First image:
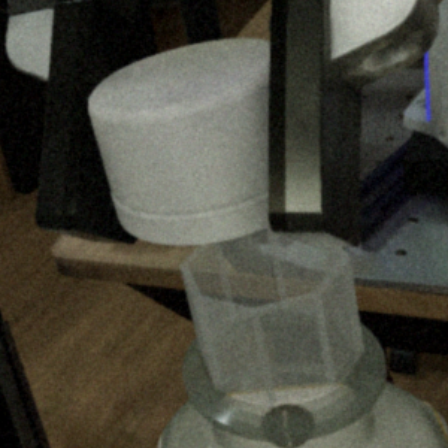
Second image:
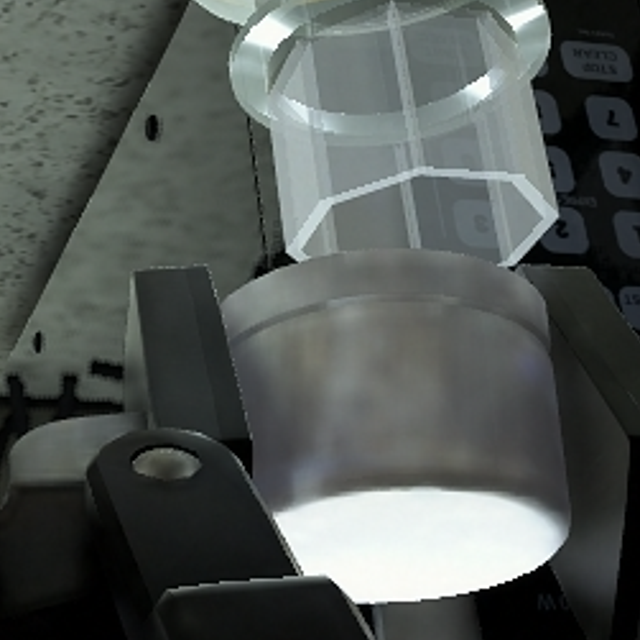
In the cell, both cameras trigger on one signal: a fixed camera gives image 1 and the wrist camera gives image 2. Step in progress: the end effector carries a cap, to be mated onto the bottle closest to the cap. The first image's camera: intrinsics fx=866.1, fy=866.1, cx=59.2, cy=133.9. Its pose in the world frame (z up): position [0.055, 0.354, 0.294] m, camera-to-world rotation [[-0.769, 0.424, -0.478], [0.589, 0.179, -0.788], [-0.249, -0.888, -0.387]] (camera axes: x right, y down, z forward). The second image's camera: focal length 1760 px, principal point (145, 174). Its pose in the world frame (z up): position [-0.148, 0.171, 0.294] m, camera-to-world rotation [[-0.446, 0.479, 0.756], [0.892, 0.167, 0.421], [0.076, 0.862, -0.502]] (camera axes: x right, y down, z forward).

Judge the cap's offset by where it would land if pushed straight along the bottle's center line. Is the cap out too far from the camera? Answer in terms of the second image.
No

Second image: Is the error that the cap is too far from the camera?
No

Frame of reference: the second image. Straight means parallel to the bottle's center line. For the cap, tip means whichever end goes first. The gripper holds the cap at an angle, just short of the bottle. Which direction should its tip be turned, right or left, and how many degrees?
Left, 3 degrees

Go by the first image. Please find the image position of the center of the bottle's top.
(261, 261)

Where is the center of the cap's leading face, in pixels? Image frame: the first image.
(215, 196)

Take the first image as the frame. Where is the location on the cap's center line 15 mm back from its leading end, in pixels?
(192, 113)

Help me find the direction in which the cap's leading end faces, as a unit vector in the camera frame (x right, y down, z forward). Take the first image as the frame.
[0.30, 0.88, 0.36]

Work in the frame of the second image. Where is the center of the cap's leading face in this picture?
(373, 323)

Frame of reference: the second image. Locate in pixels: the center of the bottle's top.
(421, 235)

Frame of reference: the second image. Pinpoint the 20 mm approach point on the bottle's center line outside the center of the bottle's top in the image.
(454, 426)

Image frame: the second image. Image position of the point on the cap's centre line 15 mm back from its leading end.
(387, 477)

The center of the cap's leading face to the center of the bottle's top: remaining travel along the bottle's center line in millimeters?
10 mm

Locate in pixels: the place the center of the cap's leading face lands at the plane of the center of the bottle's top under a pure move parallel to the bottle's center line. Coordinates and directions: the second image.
(358, 226)

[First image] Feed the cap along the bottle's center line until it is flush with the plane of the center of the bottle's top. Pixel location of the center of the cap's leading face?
(226, 250)
